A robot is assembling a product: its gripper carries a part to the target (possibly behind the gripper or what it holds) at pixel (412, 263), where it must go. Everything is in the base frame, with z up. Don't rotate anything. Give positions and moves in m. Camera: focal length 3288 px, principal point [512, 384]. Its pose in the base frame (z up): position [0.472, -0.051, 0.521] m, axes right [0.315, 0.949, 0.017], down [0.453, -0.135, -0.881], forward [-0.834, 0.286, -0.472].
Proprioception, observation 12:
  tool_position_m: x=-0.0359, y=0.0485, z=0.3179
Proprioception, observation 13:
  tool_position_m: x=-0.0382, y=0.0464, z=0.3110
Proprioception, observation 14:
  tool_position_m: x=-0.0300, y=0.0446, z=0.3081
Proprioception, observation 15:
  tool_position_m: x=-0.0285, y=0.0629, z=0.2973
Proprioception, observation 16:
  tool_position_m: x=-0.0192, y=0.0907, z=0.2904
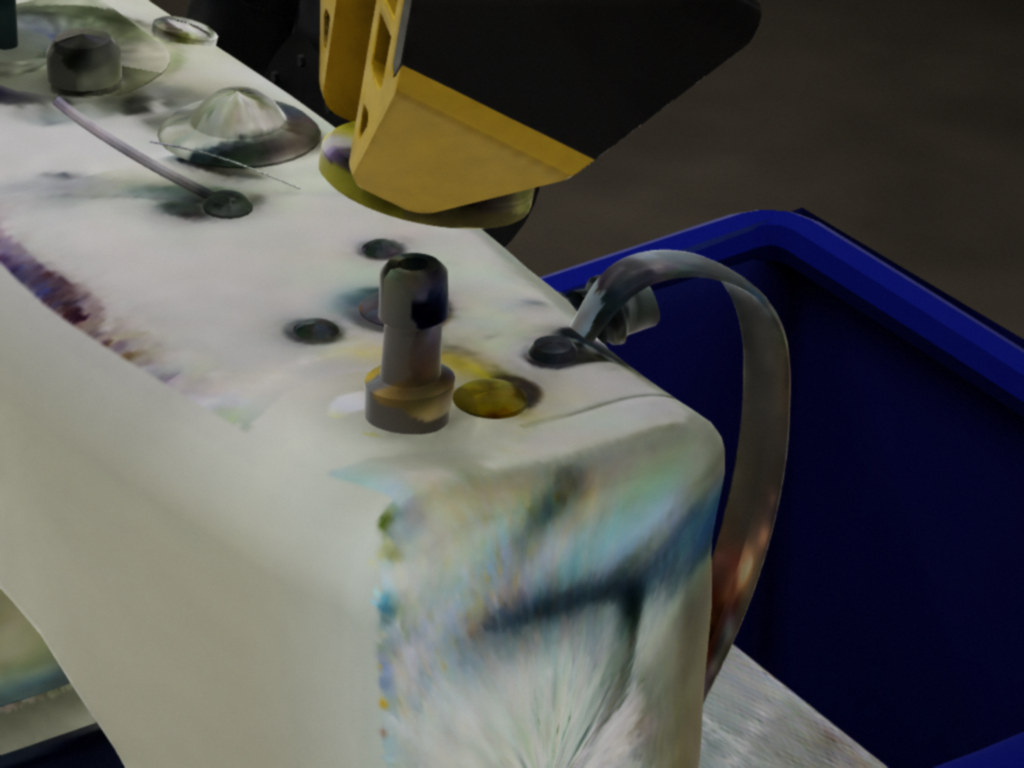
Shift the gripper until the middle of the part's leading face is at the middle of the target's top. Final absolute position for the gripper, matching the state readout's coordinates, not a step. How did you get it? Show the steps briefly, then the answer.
Now at x=-0.0192, y=0.0907, z=0.2904
Move by x=-0.0018, y=-0.0015, z=-0.0153
x: -0.0192 - 0.0018 = -0.0210
y: 0.0907 - 0.0015 = 0.0892
z: 0.2904 - 0.0153 = 0.2751
So: x=-0.0210, y=0.0892, z=0.2751
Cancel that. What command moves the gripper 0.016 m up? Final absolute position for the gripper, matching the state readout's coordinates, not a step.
x=-0.0192, y=0.0907, z=0.3064
